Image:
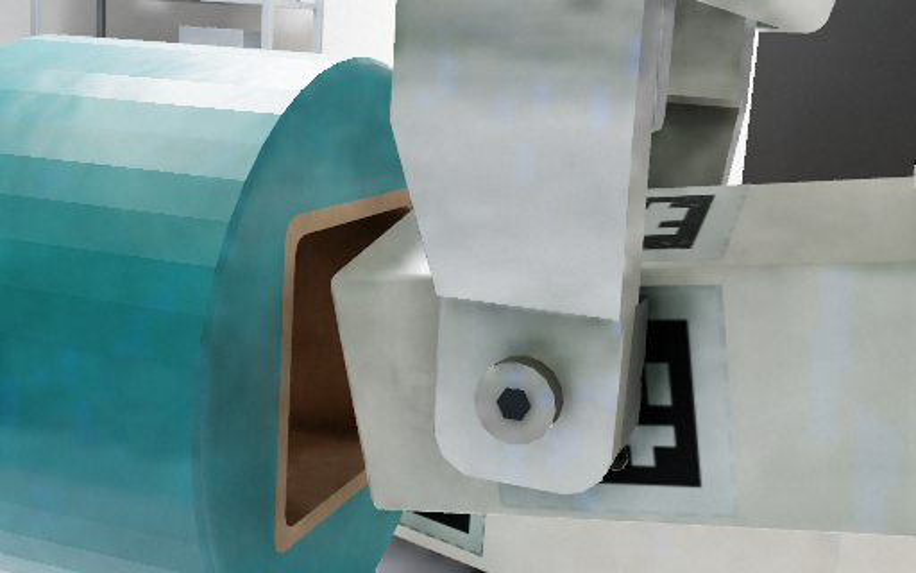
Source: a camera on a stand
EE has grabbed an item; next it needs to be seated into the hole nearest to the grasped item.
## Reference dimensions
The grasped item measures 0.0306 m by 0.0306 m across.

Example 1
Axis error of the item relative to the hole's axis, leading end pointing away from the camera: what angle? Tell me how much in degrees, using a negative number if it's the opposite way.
3
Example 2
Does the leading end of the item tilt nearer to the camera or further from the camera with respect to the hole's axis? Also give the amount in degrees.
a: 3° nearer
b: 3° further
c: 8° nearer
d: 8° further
b
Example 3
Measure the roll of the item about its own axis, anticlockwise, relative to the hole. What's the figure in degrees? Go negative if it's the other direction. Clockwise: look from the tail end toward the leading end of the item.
11
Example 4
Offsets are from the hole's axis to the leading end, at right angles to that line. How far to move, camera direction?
1.2 mm toward the camera.
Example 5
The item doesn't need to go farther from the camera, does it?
No, it doesn't.
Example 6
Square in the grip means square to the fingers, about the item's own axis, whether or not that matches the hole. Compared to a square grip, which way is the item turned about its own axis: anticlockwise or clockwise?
Anticlockwise
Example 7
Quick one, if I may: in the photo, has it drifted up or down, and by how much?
Up, 1.8 mm
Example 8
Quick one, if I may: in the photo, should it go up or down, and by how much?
Down, 1.8 mm
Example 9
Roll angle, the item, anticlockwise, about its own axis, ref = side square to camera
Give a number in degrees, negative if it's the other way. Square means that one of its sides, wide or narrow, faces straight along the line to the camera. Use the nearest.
24
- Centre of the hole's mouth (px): [353, 354]
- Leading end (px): [397, 346]
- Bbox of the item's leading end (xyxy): [325, 199, 452, 511]
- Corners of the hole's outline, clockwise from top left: [295, 237], [411, 204], [397, 444], [284, 532]
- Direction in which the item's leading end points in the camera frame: [-0.93, 0.02, 0.35]
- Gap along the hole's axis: 5.2 mm
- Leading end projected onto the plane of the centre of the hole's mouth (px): [359, 340]
